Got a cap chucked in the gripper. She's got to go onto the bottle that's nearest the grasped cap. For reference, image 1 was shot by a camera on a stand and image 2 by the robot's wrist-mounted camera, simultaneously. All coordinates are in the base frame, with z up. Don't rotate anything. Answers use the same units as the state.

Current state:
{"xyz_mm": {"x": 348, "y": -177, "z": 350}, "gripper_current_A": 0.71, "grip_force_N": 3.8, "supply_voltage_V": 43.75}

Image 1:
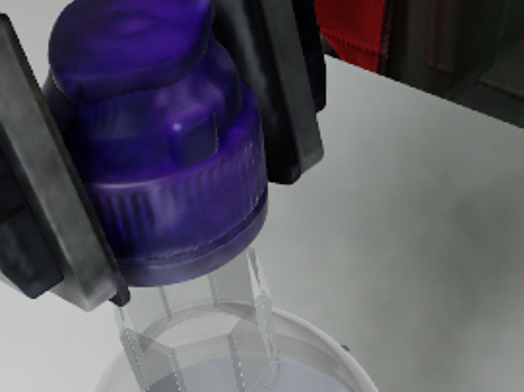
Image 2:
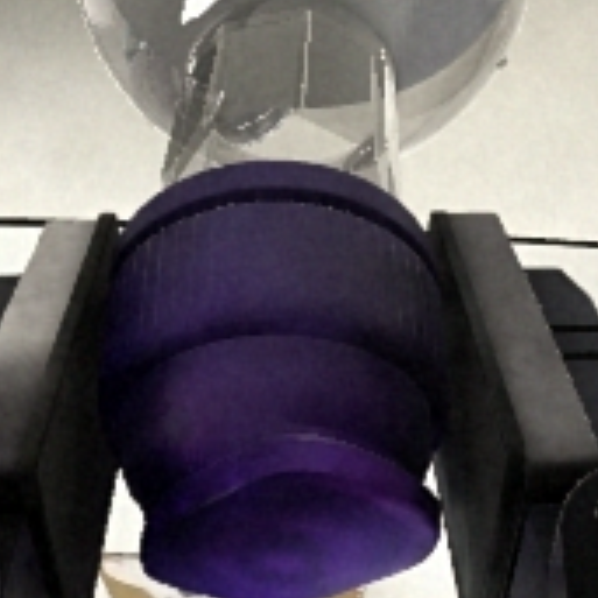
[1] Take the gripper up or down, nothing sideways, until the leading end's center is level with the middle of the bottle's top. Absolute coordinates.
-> {"x": 348, "y": -177, "z": 335}
